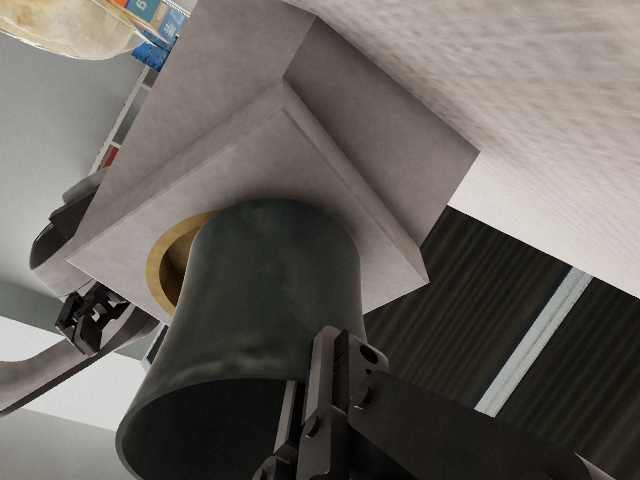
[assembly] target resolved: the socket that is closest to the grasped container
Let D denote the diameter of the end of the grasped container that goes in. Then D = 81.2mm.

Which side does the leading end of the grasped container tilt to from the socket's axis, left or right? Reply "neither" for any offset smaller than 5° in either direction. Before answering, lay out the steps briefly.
Leading end at [275, 264]
50 mm back along its center line: [270, 348]
If it were straight, that would be at [275, 351]
The difference has a component of 5.1 px left
At about 2.47 px/mm, that's 5.1 / 2.47 = 2.1 mm
Its rear end leans asin(2.1 / 50) = 2° that way, so its leading end points right
=> neither
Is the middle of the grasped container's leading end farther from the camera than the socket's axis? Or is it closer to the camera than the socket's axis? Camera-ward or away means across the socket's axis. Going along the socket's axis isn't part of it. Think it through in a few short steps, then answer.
Leading end at [275, 264], socket at [242, 281]
Gap along the axis ≈ 4.0 mm
Pushed straight in, it lands at [275, 258]
Its miss has a component of 23.7 px closer to the camera
Scale that way ≈ 1.41 px/mm
Offset = 23.7 / 1.41 = 16.8 mm
=> closer
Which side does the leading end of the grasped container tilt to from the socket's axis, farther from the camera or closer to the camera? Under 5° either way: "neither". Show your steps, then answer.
If it were straight, the grasped container would be seen about 45° from end-on
It's seen about 42° from end-on
Its rear end leans 45 - 42 = 3° closer to the camera, so its leading end points farther from the camera
=> neither
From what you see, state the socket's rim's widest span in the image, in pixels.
165
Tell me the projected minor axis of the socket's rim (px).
111
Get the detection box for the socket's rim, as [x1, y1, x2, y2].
[158, 219, 323, 331]
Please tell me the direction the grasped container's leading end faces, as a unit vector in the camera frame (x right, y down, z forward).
[-0.03, -0.64, 0.77]
